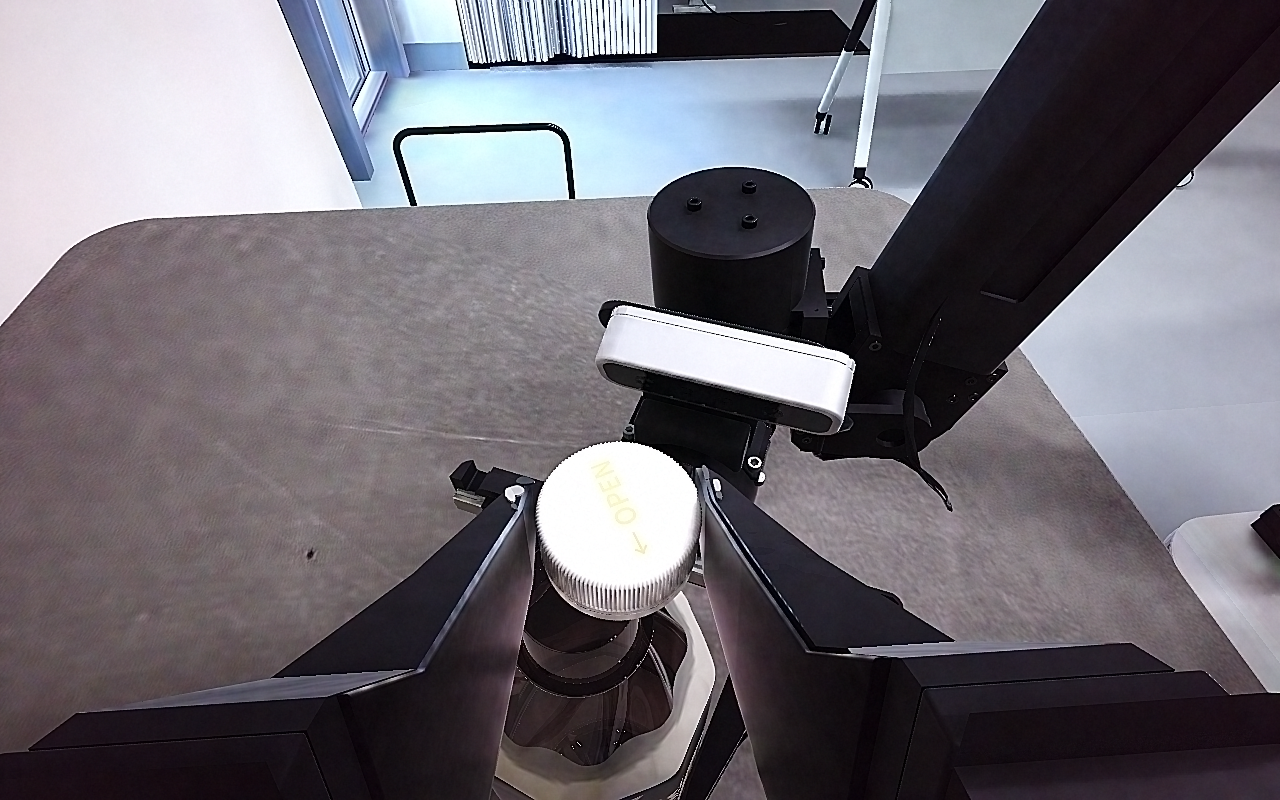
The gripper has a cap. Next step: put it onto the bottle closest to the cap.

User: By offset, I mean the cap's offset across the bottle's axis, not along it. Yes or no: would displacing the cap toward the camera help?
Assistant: Yes

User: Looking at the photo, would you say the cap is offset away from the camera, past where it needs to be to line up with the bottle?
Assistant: Yes

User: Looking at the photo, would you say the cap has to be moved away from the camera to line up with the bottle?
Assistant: No

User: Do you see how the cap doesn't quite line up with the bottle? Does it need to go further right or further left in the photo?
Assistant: It needs to go further left.

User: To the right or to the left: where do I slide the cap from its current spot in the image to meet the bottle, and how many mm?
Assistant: To the left, 9.2 mm

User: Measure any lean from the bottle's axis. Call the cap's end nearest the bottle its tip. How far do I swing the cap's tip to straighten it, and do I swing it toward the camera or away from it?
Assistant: 3°, toward the camera
